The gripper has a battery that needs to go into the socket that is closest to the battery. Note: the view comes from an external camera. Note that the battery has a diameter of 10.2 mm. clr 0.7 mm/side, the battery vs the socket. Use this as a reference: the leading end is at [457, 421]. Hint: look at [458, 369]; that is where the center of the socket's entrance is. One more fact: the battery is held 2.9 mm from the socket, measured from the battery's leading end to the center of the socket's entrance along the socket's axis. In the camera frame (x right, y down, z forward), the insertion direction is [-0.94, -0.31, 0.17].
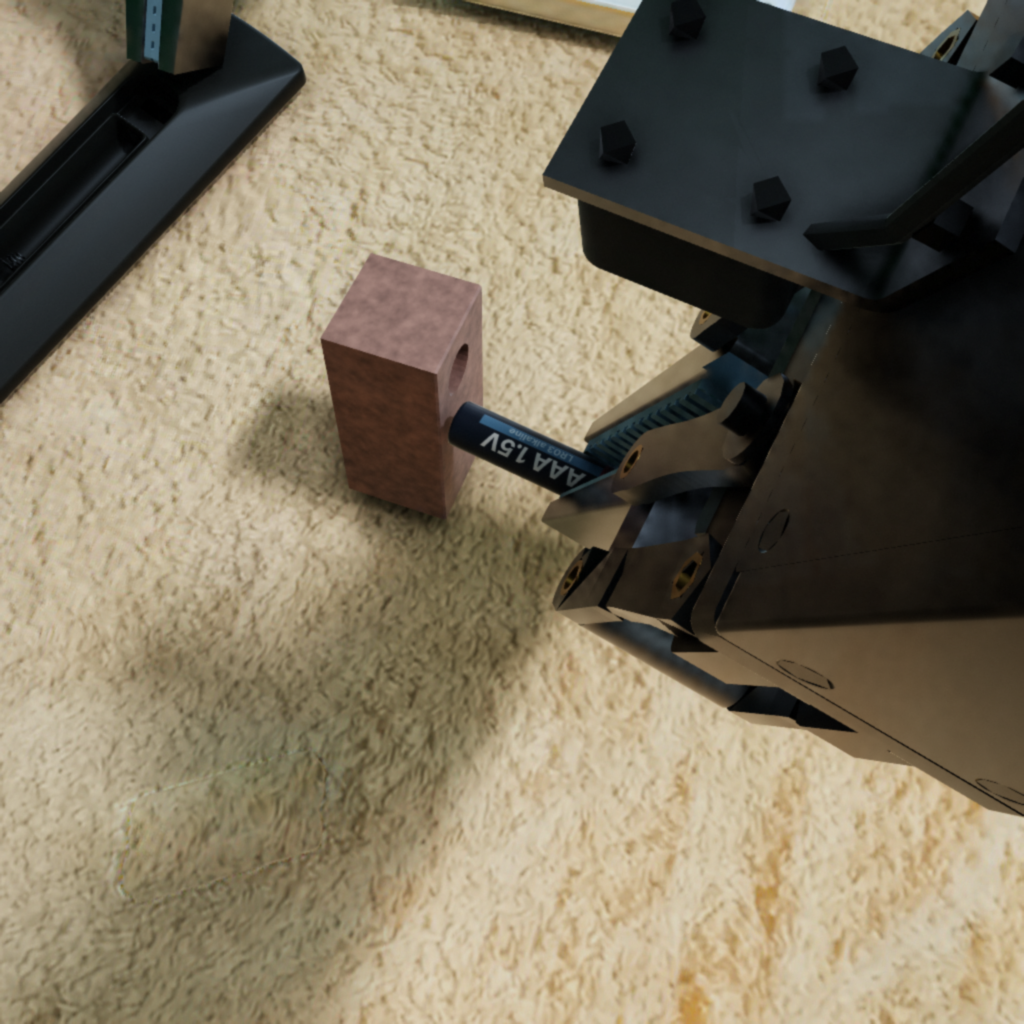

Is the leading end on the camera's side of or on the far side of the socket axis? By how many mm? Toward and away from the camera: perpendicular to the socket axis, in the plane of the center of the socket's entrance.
0.9 mm to the far side
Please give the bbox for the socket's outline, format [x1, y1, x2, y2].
[448, 343, 468, 395]
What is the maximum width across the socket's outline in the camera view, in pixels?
54
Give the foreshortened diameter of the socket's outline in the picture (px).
13
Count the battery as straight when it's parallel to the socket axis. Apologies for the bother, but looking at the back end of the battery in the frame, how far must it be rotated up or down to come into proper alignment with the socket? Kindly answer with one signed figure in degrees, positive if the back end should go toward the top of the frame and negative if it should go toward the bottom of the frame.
+6.9°
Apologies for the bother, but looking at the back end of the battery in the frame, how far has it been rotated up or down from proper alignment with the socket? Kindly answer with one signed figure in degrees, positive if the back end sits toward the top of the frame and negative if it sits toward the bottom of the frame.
-6.9°
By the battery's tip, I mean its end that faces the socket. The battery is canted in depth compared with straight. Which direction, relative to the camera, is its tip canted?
Away from the camera
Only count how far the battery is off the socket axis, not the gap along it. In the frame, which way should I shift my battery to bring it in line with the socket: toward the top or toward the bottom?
top
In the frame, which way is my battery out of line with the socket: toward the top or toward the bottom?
bottom
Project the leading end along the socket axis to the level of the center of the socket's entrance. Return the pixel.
[444, 417]
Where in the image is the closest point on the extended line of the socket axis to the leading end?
[471, 373]
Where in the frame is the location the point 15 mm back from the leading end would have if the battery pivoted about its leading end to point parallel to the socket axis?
[522, 442]
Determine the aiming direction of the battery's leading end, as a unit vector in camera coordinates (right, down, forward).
[-0.88, -0.42, 0.20]
